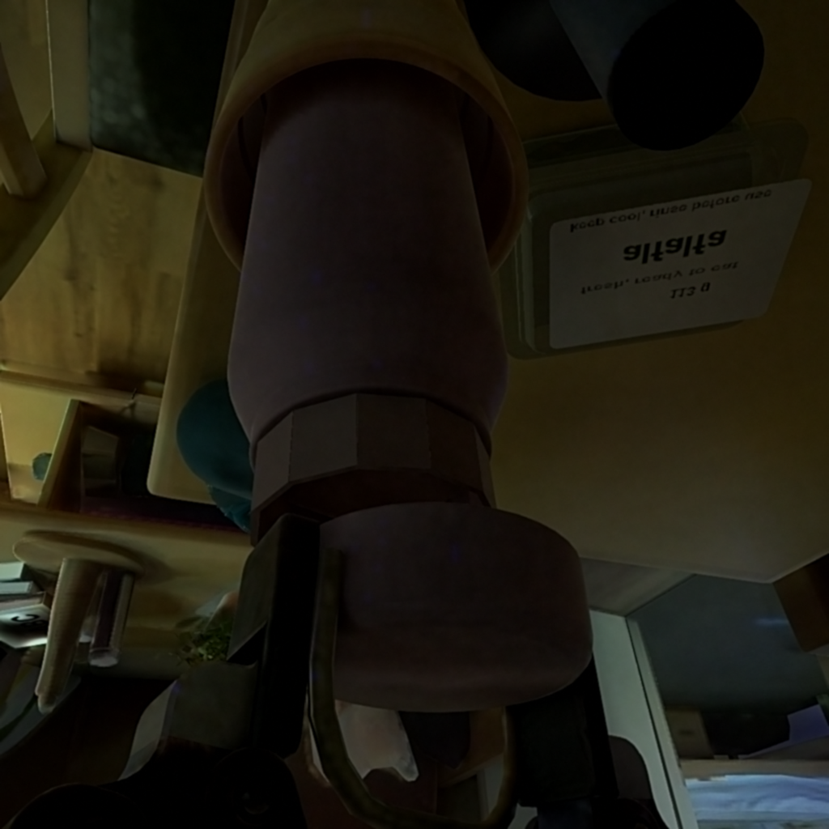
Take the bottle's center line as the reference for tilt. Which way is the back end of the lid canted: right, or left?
It's canted left.
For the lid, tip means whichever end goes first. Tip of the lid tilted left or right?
Right
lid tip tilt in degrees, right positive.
4
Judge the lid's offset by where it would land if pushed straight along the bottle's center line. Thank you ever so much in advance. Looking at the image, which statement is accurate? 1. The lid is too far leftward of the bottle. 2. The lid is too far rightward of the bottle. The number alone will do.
2
